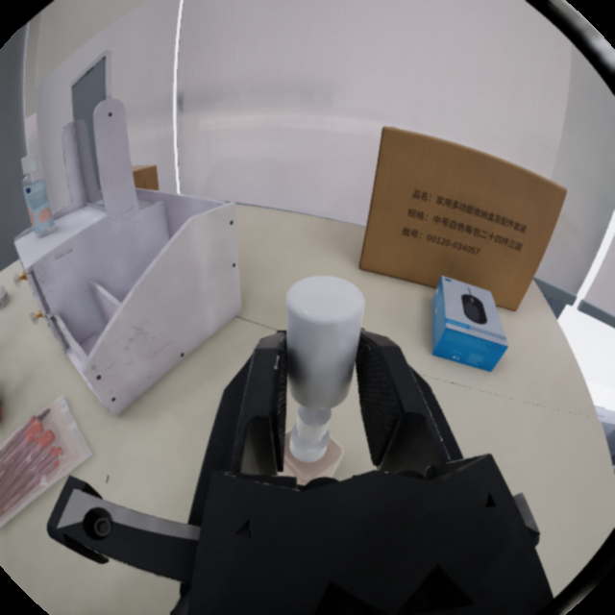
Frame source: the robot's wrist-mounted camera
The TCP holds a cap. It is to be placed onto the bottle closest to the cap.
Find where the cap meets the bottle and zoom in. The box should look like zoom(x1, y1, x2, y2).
zoom(230, 280, 420, 470)
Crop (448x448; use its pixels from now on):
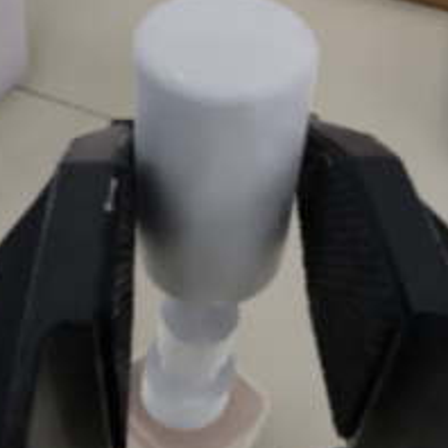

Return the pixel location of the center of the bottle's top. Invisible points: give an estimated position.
(200, 309)

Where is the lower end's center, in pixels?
(210, 247)

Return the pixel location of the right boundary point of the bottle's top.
(240, 316)

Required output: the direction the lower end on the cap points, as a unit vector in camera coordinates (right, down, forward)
[-0.02, 0.80, 0.59]

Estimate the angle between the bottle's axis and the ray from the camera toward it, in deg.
32

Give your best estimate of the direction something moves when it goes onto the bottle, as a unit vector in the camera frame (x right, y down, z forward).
[-0.08, 0.79, 0.61]

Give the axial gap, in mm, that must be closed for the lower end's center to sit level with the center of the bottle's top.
16.4 mm

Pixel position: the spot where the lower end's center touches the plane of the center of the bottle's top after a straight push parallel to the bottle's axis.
(201, 299)

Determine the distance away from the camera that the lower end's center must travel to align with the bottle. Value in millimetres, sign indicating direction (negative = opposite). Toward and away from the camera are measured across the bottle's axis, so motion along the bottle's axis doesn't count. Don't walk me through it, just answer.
-2.1

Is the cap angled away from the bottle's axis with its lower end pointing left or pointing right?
Right

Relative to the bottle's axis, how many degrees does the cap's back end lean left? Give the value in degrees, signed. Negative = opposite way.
4

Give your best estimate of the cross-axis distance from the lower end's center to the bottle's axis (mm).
2.1
